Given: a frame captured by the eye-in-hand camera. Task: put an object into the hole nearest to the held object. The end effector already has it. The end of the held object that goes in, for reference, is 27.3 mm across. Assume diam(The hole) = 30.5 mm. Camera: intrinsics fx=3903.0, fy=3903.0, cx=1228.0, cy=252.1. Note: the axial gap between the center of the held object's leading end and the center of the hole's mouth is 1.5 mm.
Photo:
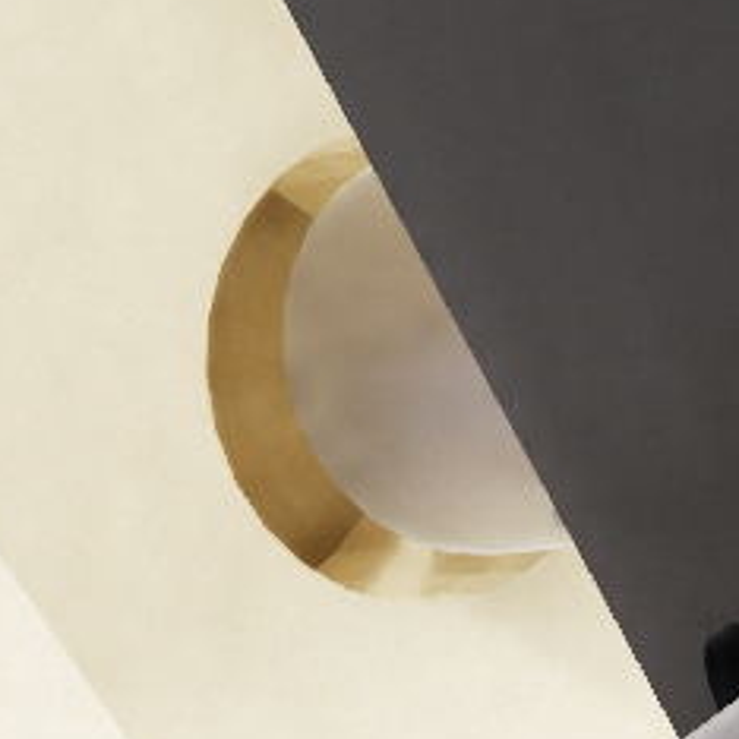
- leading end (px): [457, 350]
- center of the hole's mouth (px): [422, 363]
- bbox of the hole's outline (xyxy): [206, 127, 620, 603]
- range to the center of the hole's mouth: 25.4 cm
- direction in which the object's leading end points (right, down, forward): [-0.67, 0.14, 0.73]
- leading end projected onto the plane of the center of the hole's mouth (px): [444, 351]

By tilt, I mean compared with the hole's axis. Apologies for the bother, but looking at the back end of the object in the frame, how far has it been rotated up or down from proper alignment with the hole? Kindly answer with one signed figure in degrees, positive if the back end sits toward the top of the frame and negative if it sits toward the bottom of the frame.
+3°

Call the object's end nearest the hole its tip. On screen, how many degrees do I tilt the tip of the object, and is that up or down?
3°, up

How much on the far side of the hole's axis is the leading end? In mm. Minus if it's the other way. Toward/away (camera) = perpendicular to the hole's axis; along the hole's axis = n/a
+2

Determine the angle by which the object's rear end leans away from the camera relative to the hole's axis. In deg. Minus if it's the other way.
-1

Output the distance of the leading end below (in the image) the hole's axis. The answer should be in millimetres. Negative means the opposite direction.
-1
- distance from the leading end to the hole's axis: 2 mm
